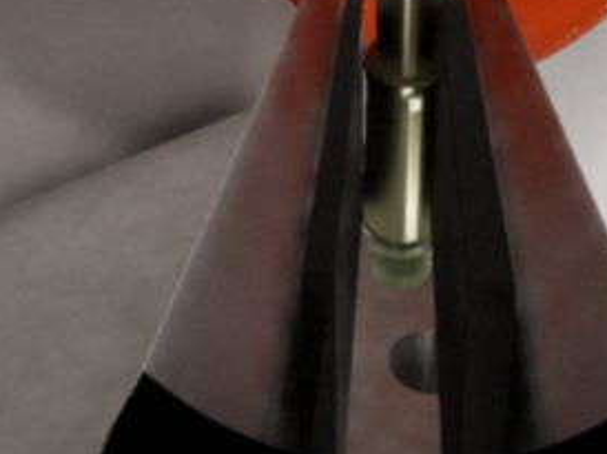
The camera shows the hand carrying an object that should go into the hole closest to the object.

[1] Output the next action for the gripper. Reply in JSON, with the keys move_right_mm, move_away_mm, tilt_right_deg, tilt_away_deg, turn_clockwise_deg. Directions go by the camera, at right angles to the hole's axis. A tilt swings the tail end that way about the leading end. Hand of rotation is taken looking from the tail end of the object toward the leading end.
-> {"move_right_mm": 5.0, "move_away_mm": 2.9, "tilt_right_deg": 0, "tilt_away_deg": 17, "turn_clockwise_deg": 0}
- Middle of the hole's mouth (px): x=428, y=361
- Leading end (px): x=399, y=263
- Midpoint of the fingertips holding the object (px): x=400, y=104
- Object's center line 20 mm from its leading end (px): x=402, y=176
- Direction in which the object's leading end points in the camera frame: [0.05, 0.71, 0.70]
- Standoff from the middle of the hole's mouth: 21.1 mm
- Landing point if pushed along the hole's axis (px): x=393, y=373
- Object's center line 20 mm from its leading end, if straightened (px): x=406, y=143
